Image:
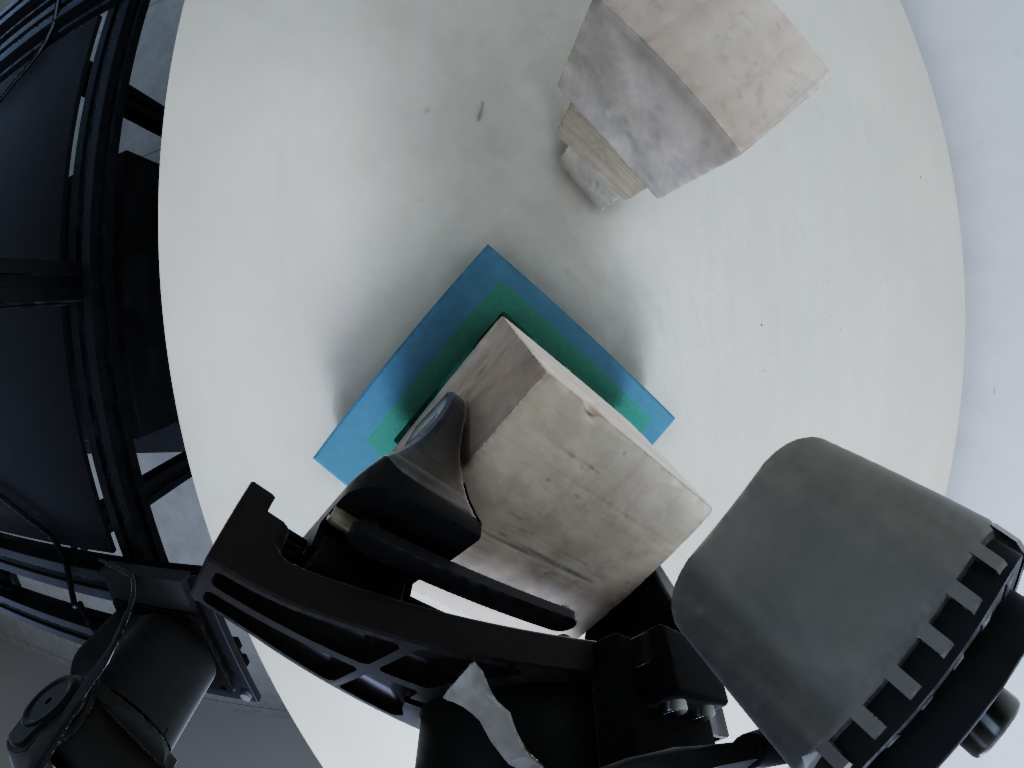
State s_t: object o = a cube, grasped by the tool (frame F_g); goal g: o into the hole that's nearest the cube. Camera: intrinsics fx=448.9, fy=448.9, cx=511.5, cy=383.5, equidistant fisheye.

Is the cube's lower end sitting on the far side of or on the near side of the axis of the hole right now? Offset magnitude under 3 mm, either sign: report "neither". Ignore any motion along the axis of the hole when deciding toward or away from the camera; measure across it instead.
neither
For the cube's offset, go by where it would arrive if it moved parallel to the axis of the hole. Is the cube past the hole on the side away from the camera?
No
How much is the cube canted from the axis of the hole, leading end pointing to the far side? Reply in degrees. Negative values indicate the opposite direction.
-10
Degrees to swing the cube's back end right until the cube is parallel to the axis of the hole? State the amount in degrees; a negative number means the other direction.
-1
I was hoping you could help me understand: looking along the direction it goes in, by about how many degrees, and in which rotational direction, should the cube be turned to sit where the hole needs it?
2° clockwise
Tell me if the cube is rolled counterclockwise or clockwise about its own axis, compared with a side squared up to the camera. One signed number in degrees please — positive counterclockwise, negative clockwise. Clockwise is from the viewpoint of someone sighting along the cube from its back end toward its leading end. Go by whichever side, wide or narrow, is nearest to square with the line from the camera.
30
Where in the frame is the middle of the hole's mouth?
(512, 432)
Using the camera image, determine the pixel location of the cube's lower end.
(513, 436)
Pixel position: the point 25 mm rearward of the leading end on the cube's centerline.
(523, 462)
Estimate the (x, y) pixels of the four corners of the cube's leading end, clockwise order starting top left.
(501, 314), (627, 419), (522, 532), (390, 451)
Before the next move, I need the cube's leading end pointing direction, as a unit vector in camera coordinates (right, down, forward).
[-0.16, -0.32, 0.93]
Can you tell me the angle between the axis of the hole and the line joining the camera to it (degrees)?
16 degrees
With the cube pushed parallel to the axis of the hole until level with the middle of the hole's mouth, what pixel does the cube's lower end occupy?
(511, 430)
